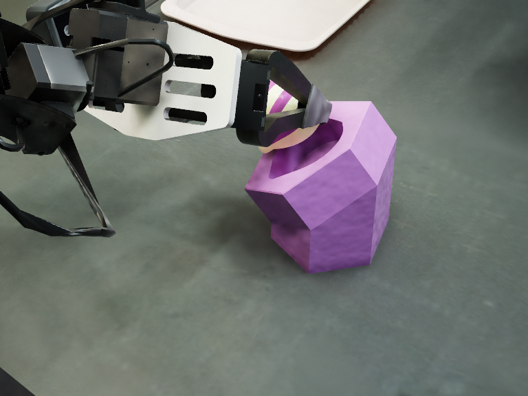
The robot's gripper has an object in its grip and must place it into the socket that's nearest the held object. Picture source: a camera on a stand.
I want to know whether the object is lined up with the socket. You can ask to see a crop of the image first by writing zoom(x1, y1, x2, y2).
zoom(200, 60, 390, 250)
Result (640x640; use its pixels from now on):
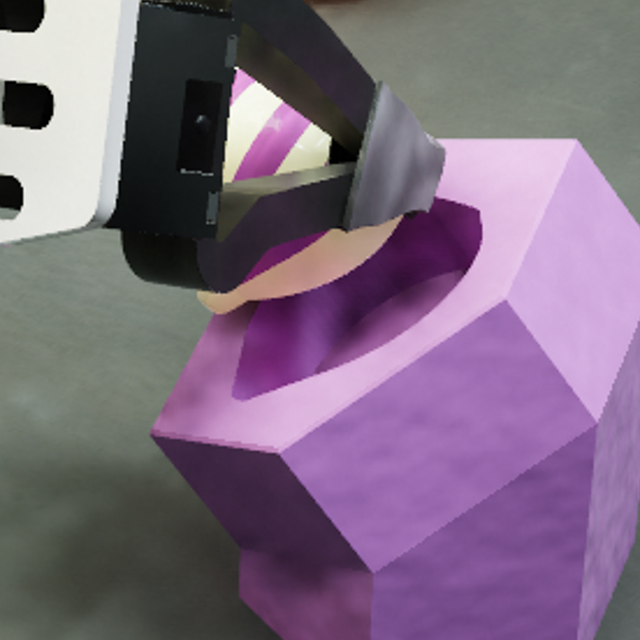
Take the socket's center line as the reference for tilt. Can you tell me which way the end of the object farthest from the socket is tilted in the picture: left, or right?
Left
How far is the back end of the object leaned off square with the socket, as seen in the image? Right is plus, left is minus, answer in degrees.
-7.6°
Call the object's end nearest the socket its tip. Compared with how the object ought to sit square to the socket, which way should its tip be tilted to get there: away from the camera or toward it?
Toward it
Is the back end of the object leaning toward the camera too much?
Yes
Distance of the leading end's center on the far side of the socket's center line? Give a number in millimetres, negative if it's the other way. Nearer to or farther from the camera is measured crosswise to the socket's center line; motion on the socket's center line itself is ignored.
30
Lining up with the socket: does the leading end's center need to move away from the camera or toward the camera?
toward
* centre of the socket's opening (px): [358, 286]
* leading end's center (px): [305, 195]
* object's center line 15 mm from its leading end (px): [259, 152]
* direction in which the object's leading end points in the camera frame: [0.58, 0.49, 0.65]
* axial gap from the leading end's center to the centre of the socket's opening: 9 mm
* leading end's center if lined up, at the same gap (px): [330, 248]
